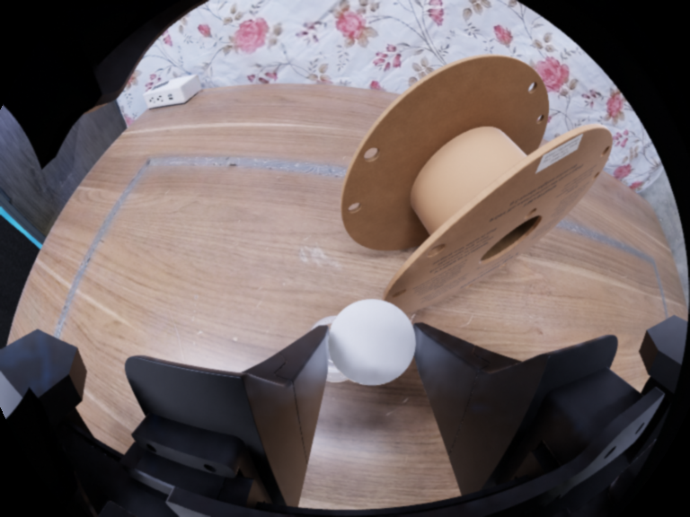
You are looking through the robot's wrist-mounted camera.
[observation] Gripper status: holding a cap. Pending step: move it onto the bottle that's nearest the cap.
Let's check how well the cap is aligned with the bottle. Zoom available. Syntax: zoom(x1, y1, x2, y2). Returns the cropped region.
zoom(270, 260, 480, 470)
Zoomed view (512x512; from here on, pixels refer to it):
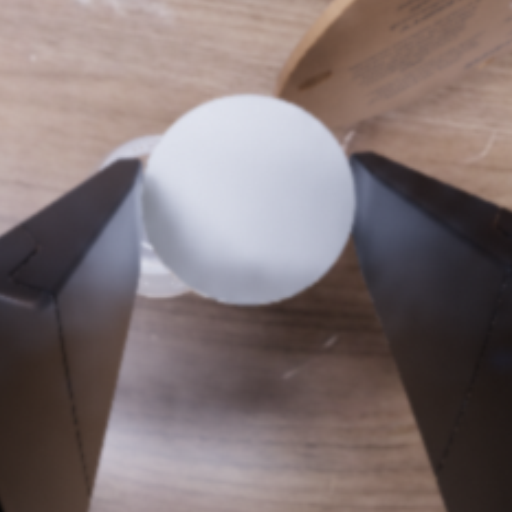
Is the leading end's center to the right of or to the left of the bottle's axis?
Right
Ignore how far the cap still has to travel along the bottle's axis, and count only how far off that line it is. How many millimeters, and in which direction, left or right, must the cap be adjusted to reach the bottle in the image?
16 mm, left
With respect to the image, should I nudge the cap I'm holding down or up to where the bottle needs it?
up
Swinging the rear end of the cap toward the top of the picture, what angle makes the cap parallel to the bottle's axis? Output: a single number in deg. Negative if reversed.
+2.4
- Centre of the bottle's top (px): x=158, y=197
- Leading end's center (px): x=240, y=209
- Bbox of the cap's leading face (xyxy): [144, 118, 333, 302]
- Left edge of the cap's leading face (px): x=144, y=209
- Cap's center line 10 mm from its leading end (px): x=245, y=202
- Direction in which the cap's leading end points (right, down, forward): [-0.01, 0.44, 0.90]
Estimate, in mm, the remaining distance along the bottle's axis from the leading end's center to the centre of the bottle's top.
Can't tell exactly from nearly end-on: about 17 to 32 mm. A side view would settle it.
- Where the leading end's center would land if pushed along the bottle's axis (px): x=227, y=225
